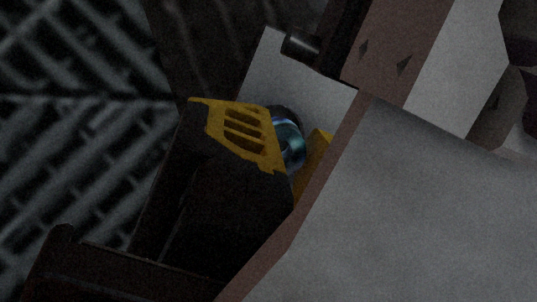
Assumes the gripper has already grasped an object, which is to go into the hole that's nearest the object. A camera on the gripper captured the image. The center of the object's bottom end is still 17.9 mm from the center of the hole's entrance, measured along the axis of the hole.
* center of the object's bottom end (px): (276, 140)
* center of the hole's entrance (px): (274, 134)
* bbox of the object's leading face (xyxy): [251, 116, 301, 164]
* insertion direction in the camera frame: [-0.14, -0.13, 0.98]
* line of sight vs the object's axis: 17°
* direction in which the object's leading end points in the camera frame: [-0.06, -0.31, 0.95]
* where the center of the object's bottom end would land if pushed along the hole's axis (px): (269, 135)
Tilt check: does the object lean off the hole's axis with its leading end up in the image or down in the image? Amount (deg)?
Unclear from this view: probably between 14° up and 14° down. A closer look or another angle would help.
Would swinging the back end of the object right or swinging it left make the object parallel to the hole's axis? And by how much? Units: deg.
Unclear from this view: somewhere between 4° left and 24° right. A closer look or another angle would help.
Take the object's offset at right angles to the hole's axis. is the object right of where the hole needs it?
no
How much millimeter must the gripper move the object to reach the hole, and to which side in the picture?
2 mm to the right
